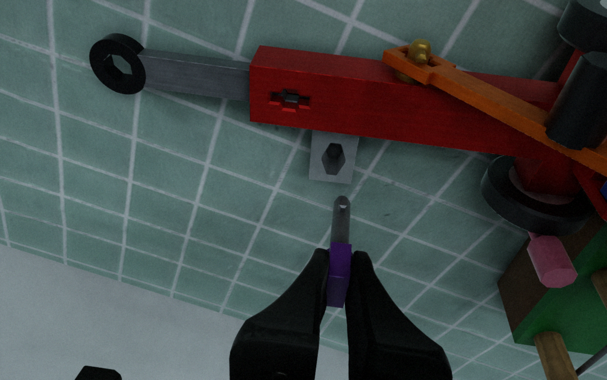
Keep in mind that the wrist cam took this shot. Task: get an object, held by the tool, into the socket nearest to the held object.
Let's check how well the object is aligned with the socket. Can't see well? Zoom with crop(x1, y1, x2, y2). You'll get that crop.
crop(220, 90, 430, 300)
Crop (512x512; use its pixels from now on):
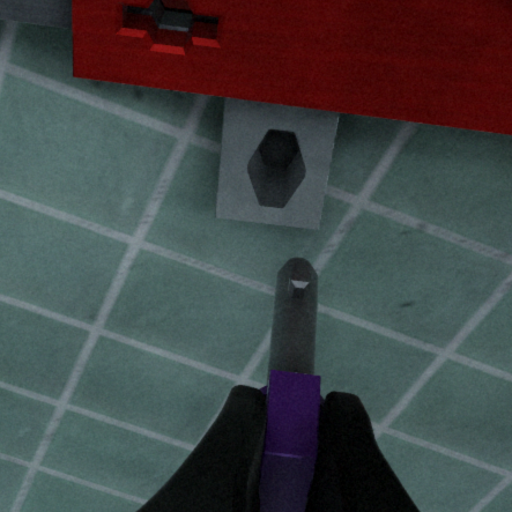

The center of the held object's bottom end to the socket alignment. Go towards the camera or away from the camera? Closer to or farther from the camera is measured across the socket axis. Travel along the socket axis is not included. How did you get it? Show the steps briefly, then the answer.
Leading end at x=298, y=262, socket at x=276, y=170
Gap along the axis ≈ 12.0 mm
Pushed straight in, it lands at x=300, y=226
Its miss has a component of 54.2 px away from the camera
Scale that way ≈ 3.59 px/mm
Offset = 54.2 / 3.59 = 15.1 mm
=> towards

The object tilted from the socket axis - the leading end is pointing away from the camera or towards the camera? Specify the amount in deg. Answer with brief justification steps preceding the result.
If it were straight, the object would be seen about 42° from end-on
It's seen about 45° from end-on
Its rear end leans 45 - 42 = 3° away from the camera, so its leading end points towards the camera
=> 3° towards
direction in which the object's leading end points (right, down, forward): [0.12, -0.70, 0.71]
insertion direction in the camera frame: [0.12, -0.66, 0.75]
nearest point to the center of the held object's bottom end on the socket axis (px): x=272, y=205
